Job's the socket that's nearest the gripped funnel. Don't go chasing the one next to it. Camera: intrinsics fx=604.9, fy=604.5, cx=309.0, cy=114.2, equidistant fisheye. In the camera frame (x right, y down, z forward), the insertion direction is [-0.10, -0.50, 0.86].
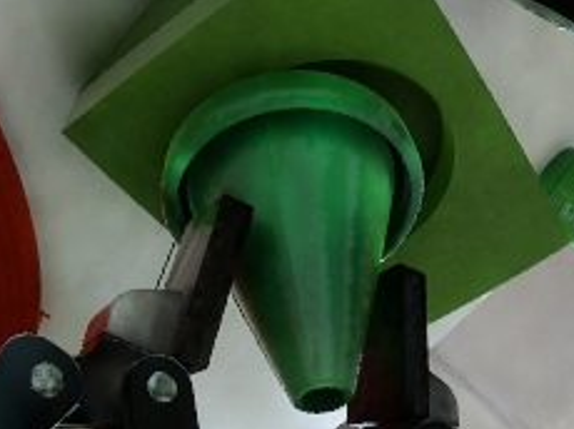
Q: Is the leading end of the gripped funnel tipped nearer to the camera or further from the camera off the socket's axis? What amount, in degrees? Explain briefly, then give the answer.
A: If it were straight, the gripped funnel would be seen about 37° from end-on
It's seen about 38° from end-on
Its tail end leans 38 - 37 = 1° further from the camera, so its leading end points nearer to the camera
Answer: 1 degree nearer
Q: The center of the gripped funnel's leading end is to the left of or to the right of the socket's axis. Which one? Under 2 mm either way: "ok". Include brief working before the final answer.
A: Leading end at (291, 183), socket at (331, 176)
Gap along the axis ≈ 0.6 mm
Pushed straight in, it lands at (291, 181)
Its miss has a component of 40.6 px to the left
Scale that way ≈ 3.63 px/mm
Offset = 40.6 / 3.63 = 11.2 mm
Answer: Left
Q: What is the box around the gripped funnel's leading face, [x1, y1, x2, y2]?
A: [163, 69, 415, 272]
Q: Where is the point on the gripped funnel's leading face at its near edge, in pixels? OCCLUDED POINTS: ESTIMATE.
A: (268, 71)
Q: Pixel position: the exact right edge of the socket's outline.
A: (454, 152)
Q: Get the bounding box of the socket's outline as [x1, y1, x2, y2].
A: [203, 59, 454, 267]
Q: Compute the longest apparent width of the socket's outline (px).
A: 255
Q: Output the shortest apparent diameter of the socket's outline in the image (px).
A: 204
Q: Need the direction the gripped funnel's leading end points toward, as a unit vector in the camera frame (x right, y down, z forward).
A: [-0.11, -0.51, 0.85]
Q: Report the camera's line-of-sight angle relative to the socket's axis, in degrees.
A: 37
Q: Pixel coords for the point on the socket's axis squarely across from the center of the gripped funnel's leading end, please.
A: (331, 177)
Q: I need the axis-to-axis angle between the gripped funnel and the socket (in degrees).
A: 1
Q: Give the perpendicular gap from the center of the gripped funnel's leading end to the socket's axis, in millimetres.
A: 11.2
